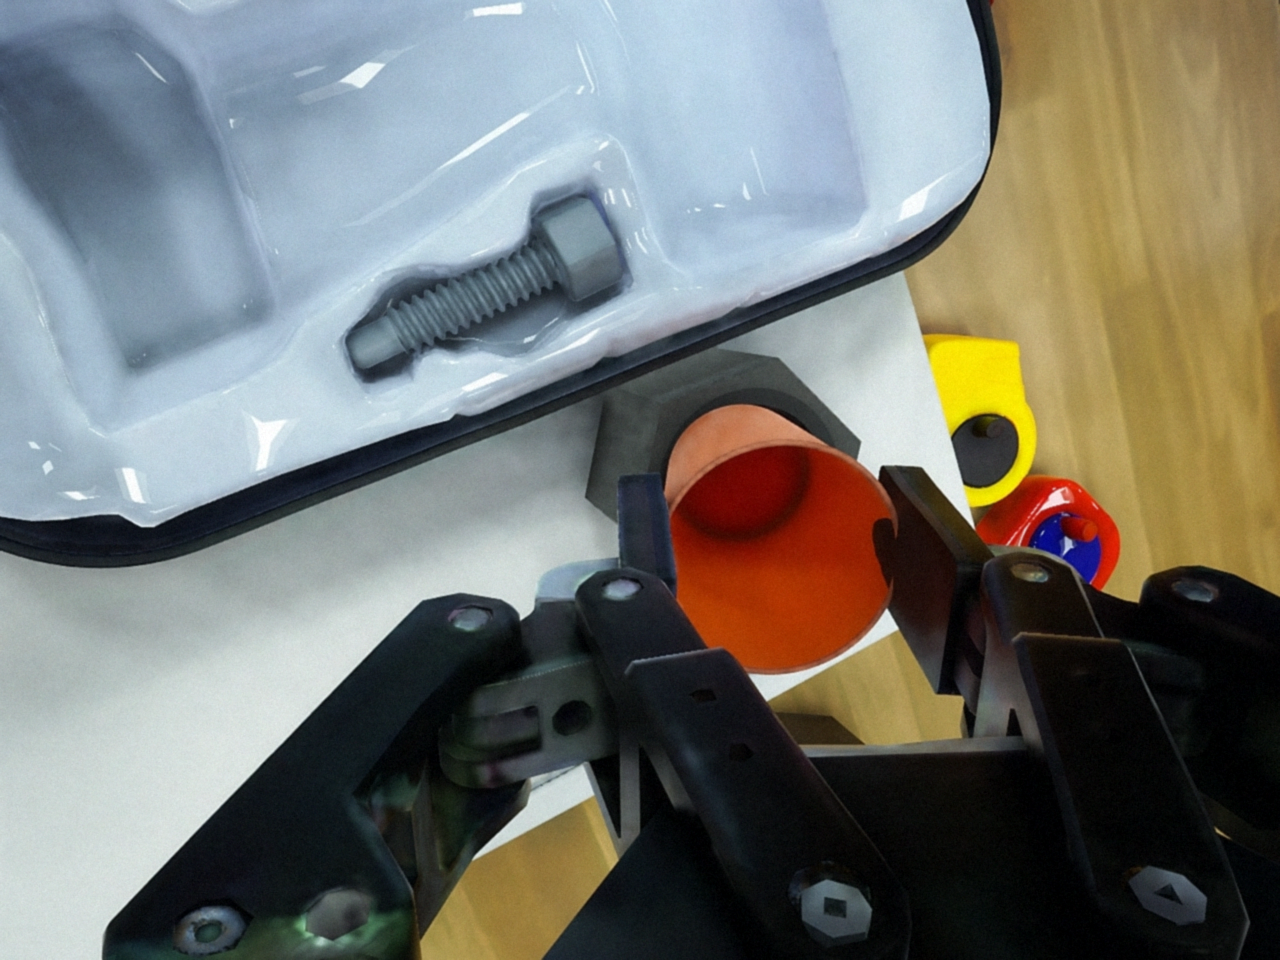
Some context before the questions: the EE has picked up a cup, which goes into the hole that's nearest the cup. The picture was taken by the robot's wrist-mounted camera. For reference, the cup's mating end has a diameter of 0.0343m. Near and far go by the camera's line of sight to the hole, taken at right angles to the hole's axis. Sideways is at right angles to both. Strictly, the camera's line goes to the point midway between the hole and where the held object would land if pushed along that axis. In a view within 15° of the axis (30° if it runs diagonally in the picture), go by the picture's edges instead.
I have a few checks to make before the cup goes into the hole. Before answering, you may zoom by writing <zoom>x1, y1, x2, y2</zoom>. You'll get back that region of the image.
<zoom>600, 240, 1060, 700</zoom>
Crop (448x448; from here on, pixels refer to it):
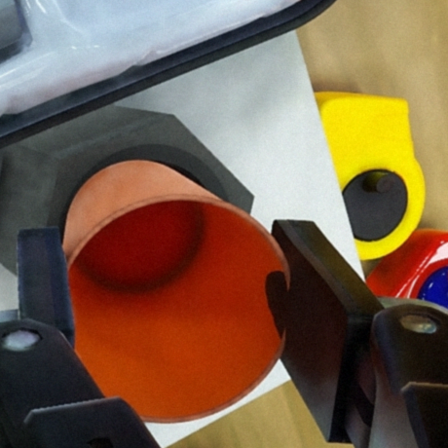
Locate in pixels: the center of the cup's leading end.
(134, 226)
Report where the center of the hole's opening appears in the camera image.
(147, 240)
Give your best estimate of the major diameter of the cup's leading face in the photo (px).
139 px
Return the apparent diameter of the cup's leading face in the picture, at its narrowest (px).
130 px
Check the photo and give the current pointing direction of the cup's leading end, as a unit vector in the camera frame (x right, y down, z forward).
[-0.04, -0.29, 0.96]
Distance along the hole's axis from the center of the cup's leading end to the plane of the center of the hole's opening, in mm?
6.8 mm
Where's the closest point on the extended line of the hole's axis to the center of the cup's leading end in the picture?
(159, 246)
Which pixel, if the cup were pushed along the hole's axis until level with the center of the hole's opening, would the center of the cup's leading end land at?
(122, 221)
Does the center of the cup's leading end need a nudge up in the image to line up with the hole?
No
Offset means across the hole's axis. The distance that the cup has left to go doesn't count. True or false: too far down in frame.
False
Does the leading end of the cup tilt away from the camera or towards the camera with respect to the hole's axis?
Away
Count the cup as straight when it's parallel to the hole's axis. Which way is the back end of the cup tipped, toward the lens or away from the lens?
Toward the lens
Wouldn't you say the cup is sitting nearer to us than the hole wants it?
Yes
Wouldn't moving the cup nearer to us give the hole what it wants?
No
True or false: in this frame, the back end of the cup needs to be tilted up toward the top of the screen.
True
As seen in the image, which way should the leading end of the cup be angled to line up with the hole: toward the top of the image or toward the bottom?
bottom
